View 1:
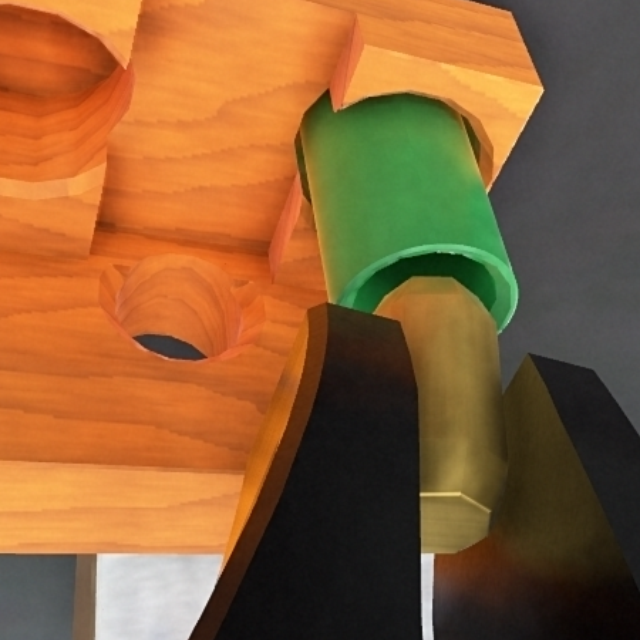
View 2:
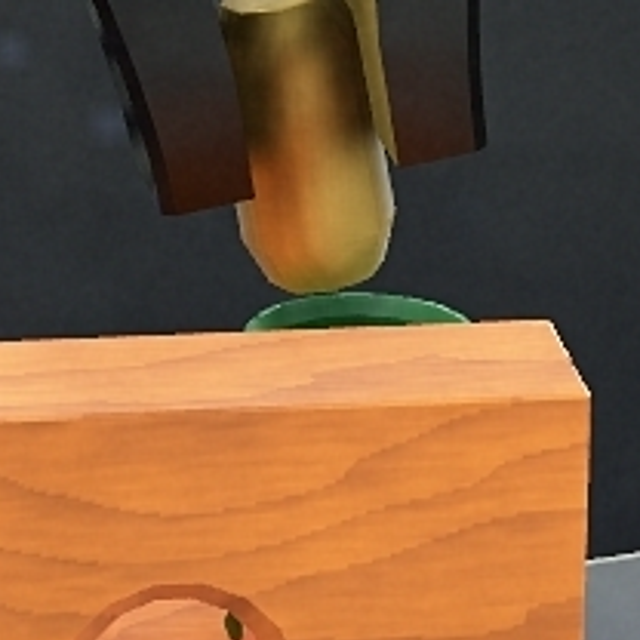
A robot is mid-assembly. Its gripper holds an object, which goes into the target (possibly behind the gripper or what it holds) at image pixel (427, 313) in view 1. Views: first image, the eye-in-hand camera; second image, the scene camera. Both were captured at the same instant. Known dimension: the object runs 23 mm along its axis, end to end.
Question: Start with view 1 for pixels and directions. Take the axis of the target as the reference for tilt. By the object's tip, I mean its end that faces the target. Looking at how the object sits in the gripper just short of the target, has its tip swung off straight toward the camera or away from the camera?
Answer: Its tip has swung 6° away from the camera.

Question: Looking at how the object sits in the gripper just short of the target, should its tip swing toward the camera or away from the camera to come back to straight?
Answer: Its tip should swing 6° toward the camera.

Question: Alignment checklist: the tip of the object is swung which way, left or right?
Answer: right

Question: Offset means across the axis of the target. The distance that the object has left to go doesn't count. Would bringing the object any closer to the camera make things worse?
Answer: Yes
